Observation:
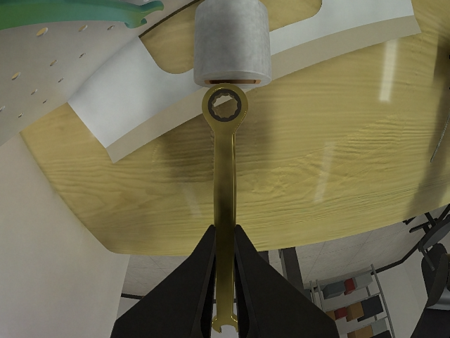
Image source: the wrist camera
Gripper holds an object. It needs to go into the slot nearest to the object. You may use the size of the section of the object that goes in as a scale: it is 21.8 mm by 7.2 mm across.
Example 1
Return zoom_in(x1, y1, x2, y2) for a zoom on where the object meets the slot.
zoom_in(120, 20, 330, 230)
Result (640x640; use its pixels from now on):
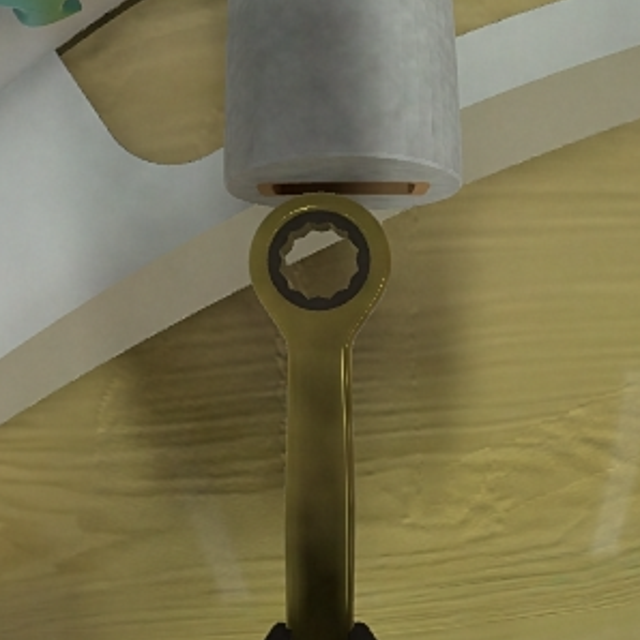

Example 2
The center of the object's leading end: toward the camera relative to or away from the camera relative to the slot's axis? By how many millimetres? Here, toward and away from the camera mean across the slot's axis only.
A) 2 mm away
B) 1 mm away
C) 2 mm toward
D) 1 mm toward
C

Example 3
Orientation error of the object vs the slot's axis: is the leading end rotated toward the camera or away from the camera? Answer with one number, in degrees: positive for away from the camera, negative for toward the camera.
1

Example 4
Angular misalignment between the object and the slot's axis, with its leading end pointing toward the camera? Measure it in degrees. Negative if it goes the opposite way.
-1

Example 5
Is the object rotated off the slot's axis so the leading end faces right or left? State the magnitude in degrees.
right, 1°

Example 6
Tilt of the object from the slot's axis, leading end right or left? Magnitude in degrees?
right, 1°

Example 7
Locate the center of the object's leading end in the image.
(320, 195)

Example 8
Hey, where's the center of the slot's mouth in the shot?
(343, 188)

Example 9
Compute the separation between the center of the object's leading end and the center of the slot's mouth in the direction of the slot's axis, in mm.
2 mm

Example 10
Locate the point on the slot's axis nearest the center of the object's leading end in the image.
(343, 198)

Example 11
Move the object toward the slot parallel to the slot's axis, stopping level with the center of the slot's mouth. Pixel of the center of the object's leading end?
(320, 184)

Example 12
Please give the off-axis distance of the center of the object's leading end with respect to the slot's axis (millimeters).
4 mm
